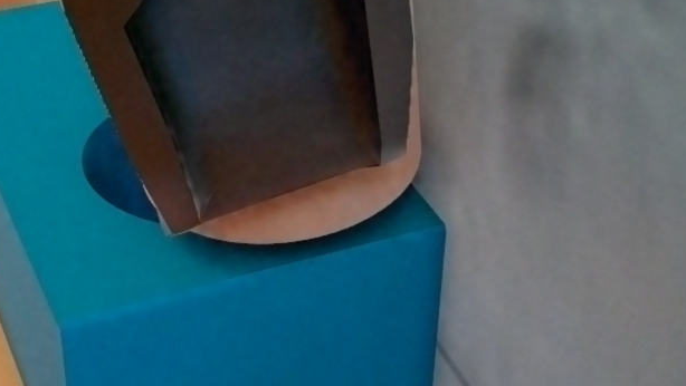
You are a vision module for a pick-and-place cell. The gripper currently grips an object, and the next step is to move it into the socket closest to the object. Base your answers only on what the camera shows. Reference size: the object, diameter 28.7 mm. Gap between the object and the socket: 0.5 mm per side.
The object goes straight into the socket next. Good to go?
Not yet. Tilt the object's top 6 degrees right, pivoting on its leading end. Move the object 0.70 cm left and 0.94 cm farther from the camera. Then guide it straight in.
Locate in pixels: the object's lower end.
[280, 161]
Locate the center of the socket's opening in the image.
[214, 151]
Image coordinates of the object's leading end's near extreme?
[285, 245]
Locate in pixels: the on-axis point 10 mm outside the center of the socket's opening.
[212, 72]
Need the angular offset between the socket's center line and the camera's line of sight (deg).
58 degrees
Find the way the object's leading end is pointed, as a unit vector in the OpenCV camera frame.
[0.13, 0.84, 0.52]
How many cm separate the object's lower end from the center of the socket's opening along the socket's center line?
0.46 cm
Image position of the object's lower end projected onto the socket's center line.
[214, 116]
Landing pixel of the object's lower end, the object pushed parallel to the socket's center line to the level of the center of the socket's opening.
[280, 198]
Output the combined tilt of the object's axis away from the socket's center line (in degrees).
7 degrees
